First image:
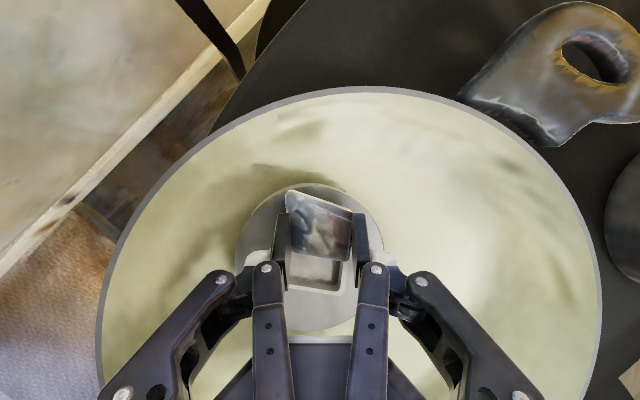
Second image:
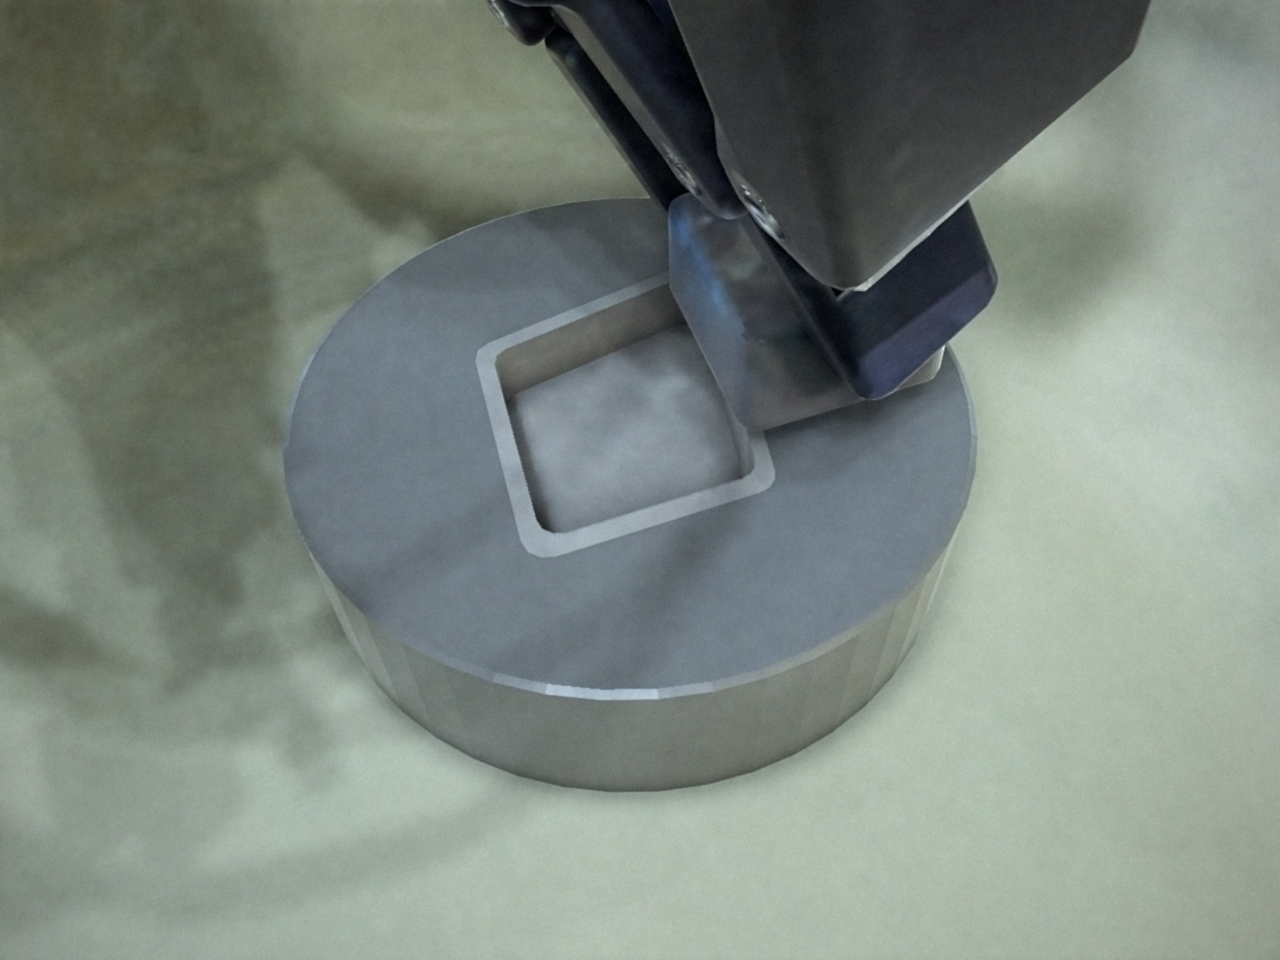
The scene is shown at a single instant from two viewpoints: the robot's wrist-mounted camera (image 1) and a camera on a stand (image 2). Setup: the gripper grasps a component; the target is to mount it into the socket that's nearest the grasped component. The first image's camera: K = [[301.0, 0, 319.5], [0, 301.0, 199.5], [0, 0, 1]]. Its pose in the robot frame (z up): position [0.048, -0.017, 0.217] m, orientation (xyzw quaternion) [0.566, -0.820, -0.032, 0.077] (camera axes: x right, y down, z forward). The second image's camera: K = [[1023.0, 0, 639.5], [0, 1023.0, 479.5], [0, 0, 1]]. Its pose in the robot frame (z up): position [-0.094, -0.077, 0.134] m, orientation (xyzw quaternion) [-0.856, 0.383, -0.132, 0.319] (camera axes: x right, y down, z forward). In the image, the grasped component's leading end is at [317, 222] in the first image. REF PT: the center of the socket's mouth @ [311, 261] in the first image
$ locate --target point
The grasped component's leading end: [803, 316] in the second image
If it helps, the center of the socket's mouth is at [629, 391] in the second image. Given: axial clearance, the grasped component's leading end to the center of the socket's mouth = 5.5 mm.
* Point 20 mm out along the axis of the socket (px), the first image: [313, 273]
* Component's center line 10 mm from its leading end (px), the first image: [317, 225]
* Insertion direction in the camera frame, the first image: [-0.09, -0.14, 0.99]
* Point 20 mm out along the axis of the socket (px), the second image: [625, 280]
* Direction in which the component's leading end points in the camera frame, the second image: [0.04, 0.69, 0.72]
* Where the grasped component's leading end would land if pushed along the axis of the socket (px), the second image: [799, 345]
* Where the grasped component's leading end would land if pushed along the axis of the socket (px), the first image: [316, 220]
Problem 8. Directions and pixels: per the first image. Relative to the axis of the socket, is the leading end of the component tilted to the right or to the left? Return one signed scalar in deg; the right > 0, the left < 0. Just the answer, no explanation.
3
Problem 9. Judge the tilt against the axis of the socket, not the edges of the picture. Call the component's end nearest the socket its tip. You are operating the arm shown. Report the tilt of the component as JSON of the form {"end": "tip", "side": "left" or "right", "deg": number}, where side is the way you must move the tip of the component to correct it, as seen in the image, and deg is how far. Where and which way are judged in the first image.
{"end": "tip", "side": "left", "deg": 3}
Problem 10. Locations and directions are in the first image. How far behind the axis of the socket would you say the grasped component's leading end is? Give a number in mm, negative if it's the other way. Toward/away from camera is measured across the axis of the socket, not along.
-25.3
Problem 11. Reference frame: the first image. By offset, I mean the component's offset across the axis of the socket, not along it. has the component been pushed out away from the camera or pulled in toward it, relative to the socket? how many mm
pulled in toward the camera, 25.3 mm
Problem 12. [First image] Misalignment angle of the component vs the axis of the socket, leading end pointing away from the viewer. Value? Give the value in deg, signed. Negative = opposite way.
1
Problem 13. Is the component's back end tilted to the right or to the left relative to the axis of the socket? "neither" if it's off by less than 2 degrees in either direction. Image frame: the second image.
neither
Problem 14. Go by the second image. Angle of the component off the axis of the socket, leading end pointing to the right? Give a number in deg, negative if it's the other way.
1
